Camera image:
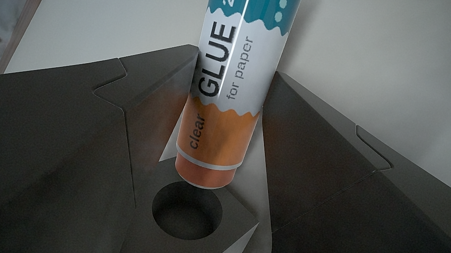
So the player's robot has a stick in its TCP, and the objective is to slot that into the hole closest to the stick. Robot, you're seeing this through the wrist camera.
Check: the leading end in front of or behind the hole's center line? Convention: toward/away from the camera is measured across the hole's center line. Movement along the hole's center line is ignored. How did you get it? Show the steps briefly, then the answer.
Leading end at (203, 172), hole at (188, 206)
Gap along the axis ≈ 11.2 mm
Pushed straight in, it lands at (198, 190)
Its miss has a component of 17.9 px away from the viewer
Scale that way ≈ 1.77 px/mm
Offset = 17.9 / 1.77 = 10.1 mm
Answer: Behind
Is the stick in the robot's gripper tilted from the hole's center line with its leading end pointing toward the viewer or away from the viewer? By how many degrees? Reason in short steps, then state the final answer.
If it were straight, the stick would be seen about 49° from end-on
It's seen about 57° from end-on
Its tail end leans 57 - 49 = 8° away from the viewer, so its leading end points toward the viewer
Answer: Toward, 8°
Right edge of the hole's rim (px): (222, 216)
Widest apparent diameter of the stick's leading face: 54 px
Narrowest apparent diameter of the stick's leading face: 30 px
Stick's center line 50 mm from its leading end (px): (237, 56)
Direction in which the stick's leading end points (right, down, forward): [-0.28, 0.89, 0.36]
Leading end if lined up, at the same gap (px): (194, 187)
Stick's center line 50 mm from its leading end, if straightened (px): (239, 59)
